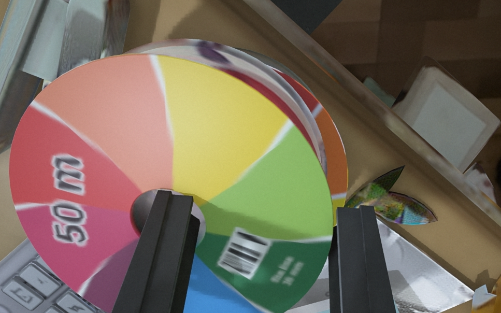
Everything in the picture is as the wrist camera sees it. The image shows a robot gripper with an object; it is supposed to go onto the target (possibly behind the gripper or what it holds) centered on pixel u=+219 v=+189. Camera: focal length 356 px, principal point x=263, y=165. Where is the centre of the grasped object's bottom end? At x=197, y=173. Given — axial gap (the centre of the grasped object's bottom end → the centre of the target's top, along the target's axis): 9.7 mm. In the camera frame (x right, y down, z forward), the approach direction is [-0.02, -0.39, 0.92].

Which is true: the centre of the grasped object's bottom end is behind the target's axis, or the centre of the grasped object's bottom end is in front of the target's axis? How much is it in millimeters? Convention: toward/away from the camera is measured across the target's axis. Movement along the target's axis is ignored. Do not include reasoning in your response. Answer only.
9.9 mm in front
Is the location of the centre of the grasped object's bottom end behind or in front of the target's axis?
in front
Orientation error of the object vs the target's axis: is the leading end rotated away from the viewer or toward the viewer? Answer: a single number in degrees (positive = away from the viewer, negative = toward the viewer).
-5
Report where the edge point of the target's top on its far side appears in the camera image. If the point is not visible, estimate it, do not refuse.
x=191, y=287
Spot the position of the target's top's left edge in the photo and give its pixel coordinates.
x=87, y=155
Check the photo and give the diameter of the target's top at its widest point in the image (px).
262
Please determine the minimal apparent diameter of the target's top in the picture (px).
234
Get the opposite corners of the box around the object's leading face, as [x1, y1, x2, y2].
[72, 38, 326, 272]
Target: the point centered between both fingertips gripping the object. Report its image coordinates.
x=264, y=208
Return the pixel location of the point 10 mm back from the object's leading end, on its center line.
x=191, y=184
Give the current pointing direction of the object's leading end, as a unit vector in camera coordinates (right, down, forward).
[0.10, -0.43, 0.90]
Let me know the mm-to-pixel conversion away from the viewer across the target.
1.8
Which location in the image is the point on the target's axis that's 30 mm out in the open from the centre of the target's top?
x=213, y=220
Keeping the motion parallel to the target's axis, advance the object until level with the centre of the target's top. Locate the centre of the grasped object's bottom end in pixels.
x=200, y=165
